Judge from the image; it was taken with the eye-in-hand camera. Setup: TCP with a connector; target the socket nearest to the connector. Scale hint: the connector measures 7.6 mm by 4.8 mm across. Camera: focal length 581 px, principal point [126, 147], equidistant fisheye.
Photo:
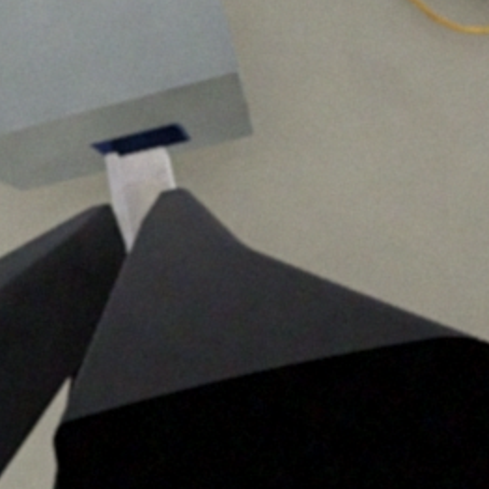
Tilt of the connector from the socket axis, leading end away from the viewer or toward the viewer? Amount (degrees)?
1° away
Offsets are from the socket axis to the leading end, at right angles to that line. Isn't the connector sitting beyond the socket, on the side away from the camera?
No
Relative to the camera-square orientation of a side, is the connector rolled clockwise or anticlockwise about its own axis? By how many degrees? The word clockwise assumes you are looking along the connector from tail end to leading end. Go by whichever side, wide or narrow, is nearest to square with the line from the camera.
9° anticlockwise
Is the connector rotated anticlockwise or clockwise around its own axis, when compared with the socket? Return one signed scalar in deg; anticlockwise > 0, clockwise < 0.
-3
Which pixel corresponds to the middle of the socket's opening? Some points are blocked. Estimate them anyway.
[142, 142]
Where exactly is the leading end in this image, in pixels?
[136, 153]
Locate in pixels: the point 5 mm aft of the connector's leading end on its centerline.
[143, 189]
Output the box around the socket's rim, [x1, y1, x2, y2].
[93, 123, 188, 159]
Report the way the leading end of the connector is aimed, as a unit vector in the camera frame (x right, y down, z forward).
[-0.17, -0.93, 0.32]
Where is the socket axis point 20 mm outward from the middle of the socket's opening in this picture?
[166, 272]
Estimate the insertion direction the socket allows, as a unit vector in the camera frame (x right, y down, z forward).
[-0.17, -0.94, 0.30]
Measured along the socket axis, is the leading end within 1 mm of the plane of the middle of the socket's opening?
no
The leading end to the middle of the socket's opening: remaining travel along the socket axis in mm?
5 mm
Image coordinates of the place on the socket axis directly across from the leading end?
[148, 172]
